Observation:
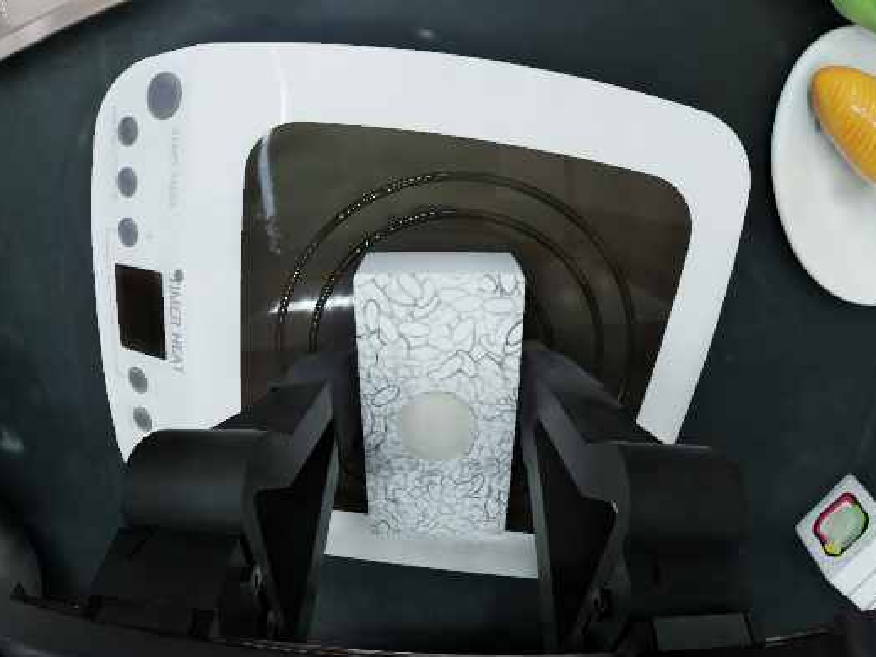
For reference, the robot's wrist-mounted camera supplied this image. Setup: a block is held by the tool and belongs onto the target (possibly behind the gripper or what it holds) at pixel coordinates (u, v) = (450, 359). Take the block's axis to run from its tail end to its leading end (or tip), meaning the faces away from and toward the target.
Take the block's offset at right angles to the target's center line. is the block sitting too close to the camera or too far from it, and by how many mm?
too far from the camera, 6.7 mm
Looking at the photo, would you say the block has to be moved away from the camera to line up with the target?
No
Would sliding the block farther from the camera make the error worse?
Yes
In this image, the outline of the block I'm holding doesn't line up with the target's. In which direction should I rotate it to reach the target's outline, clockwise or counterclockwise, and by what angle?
Clockwise, 8°.
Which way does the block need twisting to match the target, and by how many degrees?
Clockwise, 8°
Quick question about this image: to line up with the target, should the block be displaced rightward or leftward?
It should be displaced rightward.
